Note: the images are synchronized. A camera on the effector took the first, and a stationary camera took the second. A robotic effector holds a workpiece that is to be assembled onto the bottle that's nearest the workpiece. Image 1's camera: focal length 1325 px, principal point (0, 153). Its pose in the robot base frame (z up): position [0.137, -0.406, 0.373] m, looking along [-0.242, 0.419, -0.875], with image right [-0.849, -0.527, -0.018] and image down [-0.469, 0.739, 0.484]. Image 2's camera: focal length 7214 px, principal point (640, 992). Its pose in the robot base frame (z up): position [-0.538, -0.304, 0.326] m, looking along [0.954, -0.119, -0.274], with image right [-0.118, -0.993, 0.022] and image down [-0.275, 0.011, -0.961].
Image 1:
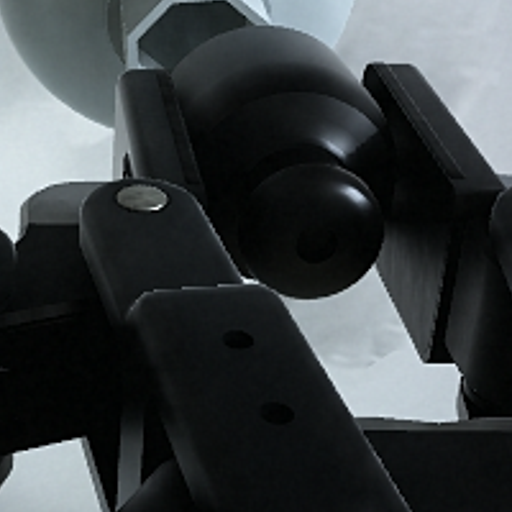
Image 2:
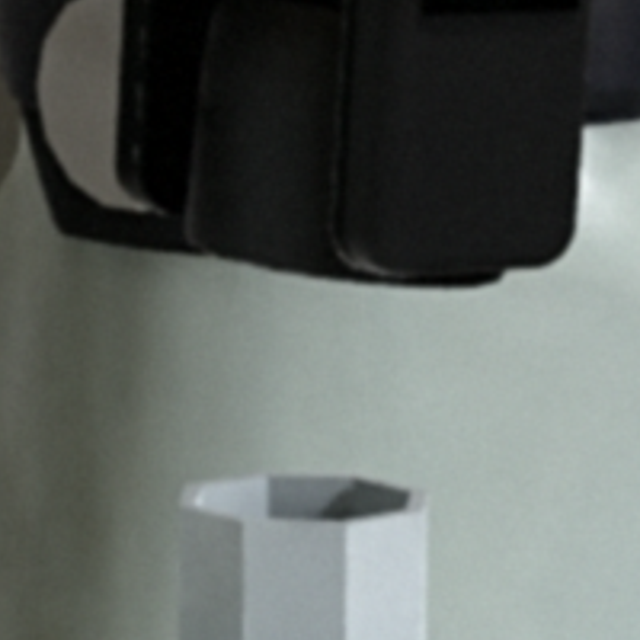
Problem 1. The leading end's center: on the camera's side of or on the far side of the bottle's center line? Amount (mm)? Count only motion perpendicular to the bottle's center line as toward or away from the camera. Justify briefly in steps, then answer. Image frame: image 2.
Image 2: leading end at (344, 263), bottle at (303, 497)
Image 1: leading end at (255, 122), bottle at (199, 58)
Let g be the gap along the axis, d the offset away from image 2's camera, and s the offset to the right in image 2
s ≈ 3.3 mm
In image 2 it looks 19.9 mm out along the axis: 0.98 g + 0.21 d = 19.9
In image 1 it looks 10.1 mm out along the axis: 0.44 g - 0.73 d - 0.53 s = 10.1
Solving: g = 21.1 mm, d = -3.5 mm
Answer: camera's side, 3.5 mm
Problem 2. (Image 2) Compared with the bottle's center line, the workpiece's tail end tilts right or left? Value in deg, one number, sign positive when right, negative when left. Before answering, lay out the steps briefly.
Leading end at (344, 263)
10 mm back along its center line: (358, 147)
If it were straight, that would be at (345, 147)
The difference has a component of 12.4 px right
At about 11.8 px/mm, that's 12.4 / 11.8 = 1.1 mm
Its tail end leans asin(1.1 / 10) = 6° that way, so its leading end points left
Answer: +6
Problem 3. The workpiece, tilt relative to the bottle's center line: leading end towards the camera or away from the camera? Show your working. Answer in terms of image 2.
If it were straight, the workpiece would be seen about 80° from end-on
It's seen about 83° from end-on
Its tail end leans 83 - 80 = 3° away from the camera, so its leading end points towards the camera
Answer: towards
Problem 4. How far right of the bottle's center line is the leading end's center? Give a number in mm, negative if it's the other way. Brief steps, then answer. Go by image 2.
Leading end at (344, 263), bottle at (303, 497)
Gap along the axis ≈ 21.1 mm
Pushed straight on, it lands at (341, 507)
Its miss has a component of 38.3 px right
Scale that way ≈ 11.61 px/mm
Offset = 38.3 / 11.61 = 3.3 mm
Answer: +3.3
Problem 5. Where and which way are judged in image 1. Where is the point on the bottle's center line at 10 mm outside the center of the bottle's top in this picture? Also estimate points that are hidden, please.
(208, 88)
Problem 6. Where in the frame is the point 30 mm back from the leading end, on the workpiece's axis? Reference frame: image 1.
(303, 218)
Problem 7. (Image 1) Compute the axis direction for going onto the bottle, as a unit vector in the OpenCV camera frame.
[0.02, -0.48, 0.87]
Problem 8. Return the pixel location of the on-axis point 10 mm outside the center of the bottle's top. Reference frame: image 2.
(304, 384)
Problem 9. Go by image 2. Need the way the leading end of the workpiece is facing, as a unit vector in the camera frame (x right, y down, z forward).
[-0.12, 0.97, 0.22]
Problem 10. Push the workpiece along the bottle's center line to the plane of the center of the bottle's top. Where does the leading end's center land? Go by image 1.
(233, 55)
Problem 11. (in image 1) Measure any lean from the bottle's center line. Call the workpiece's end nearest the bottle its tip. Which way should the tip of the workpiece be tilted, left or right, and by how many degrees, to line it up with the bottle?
Right, 3 degrees
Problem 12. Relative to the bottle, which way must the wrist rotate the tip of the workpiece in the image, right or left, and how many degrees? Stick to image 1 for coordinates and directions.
Right, 3 degrees
